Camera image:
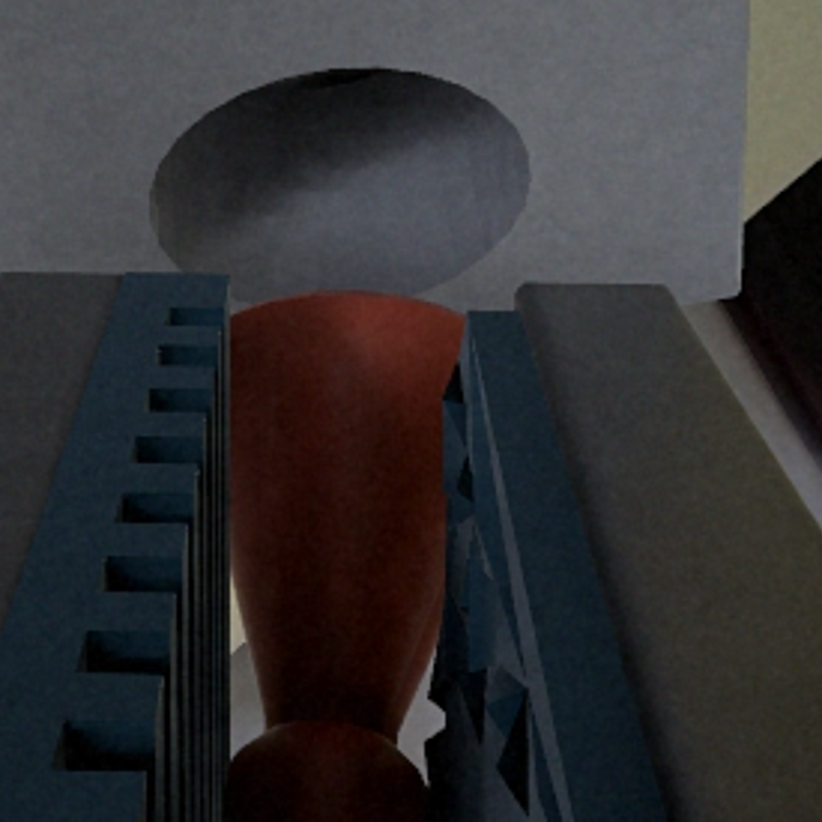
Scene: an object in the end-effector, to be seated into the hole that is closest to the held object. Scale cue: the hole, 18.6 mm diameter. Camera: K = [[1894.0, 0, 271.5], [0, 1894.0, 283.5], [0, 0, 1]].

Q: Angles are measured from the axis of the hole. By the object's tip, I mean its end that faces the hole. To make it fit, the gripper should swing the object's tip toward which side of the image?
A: Left
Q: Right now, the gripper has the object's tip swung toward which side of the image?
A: Right
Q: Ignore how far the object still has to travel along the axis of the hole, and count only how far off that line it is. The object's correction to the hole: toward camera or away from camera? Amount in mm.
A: Toward camera, 1.6 mm.
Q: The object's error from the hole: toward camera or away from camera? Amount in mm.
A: Away from camera, 1.6 mm.
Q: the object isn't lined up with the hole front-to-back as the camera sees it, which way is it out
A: back, away from the camera
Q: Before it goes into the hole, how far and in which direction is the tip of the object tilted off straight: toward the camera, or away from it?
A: 2° toward the camera
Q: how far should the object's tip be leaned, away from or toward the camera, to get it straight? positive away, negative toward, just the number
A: +2°
